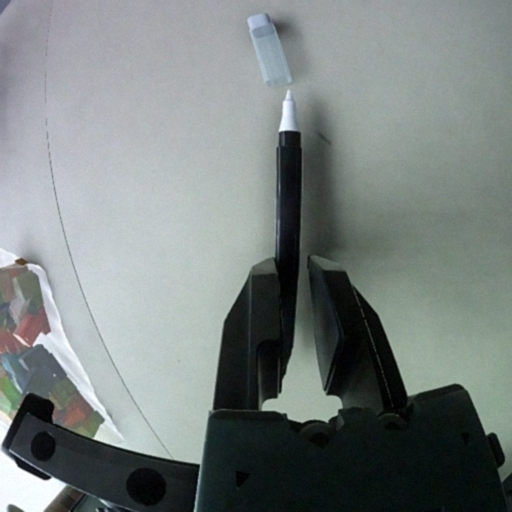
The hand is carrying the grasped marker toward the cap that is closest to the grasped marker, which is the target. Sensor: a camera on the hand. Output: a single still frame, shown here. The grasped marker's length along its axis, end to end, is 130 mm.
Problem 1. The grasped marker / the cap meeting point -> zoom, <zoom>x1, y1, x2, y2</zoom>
<zoom>210, 40, 350, 180</zoom>
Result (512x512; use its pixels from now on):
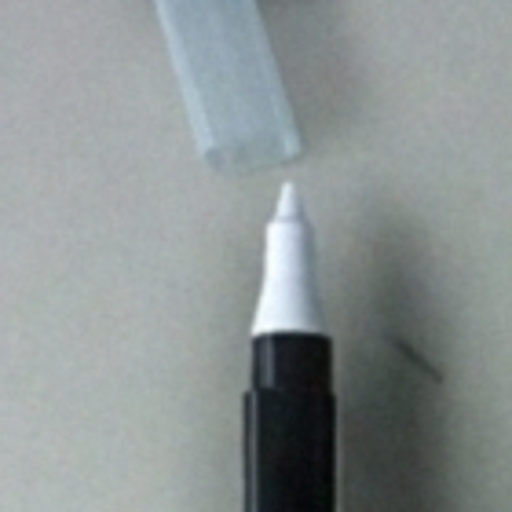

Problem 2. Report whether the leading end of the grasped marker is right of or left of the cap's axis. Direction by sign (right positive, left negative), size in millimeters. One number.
3.0

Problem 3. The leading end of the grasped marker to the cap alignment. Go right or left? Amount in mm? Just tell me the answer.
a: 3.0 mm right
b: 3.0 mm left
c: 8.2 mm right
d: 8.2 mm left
b

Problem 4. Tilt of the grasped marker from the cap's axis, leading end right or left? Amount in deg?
Right, 14°

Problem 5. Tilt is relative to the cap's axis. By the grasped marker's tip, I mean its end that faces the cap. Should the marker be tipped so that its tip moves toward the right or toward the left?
Its tip should move toward the left.

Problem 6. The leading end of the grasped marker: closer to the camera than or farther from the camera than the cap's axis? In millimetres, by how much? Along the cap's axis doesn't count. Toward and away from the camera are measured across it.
Closer, 4.0 mm

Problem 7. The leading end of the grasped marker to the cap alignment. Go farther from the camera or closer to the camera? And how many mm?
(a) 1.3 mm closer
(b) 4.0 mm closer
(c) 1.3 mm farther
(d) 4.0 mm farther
d

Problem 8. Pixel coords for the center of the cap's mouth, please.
(252, 153)

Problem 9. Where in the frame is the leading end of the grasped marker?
(290, 180)

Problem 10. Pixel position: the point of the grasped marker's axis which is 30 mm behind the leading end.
(291, 458)

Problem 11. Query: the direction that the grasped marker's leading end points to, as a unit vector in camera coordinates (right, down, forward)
[0.00, -0.96, -0.29]

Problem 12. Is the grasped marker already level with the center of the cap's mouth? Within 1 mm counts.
No

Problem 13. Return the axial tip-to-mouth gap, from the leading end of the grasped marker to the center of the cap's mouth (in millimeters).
5.6 mm

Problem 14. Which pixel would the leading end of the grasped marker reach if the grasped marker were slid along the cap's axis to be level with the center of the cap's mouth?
(276, 134)
